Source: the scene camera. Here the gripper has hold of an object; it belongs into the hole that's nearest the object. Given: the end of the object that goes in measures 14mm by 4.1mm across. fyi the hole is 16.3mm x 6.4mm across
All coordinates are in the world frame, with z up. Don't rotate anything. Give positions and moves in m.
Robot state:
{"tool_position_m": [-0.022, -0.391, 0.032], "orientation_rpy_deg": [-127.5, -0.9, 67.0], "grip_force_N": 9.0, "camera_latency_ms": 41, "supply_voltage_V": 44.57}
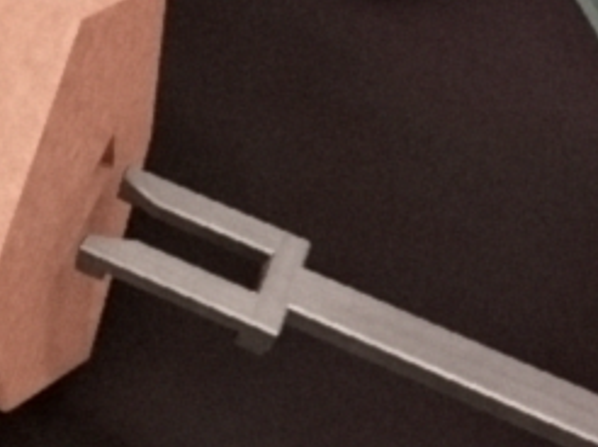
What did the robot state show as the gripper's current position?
[-0.022, -0.391, 0.032]
